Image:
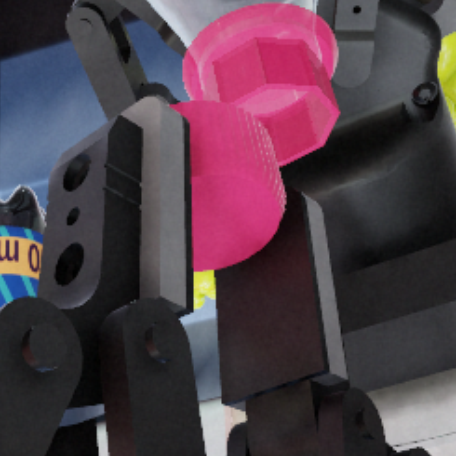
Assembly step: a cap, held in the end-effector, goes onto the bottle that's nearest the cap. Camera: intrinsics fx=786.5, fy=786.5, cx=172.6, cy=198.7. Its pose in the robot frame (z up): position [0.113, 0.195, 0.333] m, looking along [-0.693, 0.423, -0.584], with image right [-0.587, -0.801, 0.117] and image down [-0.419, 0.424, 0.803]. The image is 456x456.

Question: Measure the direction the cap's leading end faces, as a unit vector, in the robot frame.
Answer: [-0.06, 0.04, -1.00]

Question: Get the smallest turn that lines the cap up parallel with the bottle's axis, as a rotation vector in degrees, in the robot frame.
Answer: [-2, -3, 0]

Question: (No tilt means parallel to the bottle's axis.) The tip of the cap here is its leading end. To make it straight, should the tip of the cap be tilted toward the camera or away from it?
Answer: The tip should be tilted 4° toward the camera.

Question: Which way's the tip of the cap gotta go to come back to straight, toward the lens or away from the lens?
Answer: Toward

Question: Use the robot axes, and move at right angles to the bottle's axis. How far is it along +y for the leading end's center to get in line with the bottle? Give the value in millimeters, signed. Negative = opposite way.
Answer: -14.0

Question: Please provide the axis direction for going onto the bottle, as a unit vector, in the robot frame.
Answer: [0.00, 0.00, -1.00]

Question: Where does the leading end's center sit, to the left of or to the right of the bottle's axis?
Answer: Left

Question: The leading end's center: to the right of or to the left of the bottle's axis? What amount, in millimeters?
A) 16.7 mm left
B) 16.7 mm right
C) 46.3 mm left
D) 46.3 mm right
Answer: A

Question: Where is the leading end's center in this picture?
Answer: (191, 160)

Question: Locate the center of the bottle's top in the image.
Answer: (275, 127)

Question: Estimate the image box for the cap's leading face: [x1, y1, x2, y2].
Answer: [110, 100, 271, 212]

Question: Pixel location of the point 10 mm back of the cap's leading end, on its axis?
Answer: (199, 200)

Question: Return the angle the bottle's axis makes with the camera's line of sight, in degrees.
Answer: 51

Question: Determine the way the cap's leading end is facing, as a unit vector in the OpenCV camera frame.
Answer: [-0.11, -0.76, 0.64]

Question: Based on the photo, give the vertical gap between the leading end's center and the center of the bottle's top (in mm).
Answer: 5.6

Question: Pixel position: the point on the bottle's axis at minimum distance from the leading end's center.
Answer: (280, 150)

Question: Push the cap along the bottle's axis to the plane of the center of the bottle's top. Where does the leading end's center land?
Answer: (188, 137)
